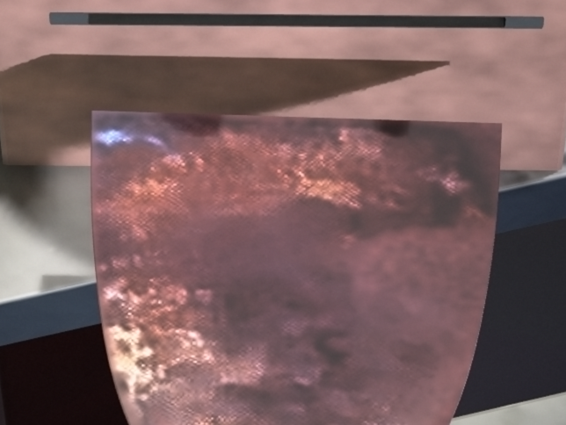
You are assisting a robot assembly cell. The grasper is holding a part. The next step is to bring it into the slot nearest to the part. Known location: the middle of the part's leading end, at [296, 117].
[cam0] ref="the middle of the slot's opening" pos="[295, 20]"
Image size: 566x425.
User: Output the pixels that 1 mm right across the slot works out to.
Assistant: 5.1
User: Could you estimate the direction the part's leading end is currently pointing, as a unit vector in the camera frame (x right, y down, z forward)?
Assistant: [0.05, -0.69, 0.72]
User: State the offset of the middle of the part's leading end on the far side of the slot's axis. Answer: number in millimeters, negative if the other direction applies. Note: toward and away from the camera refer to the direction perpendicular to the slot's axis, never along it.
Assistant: 3.2
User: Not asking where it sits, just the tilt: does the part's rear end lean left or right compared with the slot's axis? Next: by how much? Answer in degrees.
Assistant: 1 degree left
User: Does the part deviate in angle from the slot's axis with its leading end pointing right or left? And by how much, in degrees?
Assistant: 1 degree right
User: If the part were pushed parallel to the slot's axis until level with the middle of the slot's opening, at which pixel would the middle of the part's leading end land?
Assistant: [296, 30]
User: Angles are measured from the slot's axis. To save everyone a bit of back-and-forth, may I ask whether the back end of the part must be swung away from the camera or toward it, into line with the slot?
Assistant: Away
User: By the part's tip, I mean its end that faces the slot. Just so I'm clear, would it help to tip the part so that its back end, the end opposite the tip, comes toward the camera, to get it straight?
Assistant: No
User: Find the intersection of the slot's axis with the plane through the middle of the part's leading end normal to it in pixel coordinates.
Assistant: [295, 108]
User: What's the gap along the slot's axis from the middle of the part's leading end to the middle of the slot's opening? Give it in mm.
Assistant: 20.9 mm
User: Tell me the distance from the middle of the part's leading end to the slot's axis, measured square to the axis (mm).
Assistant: 3.3
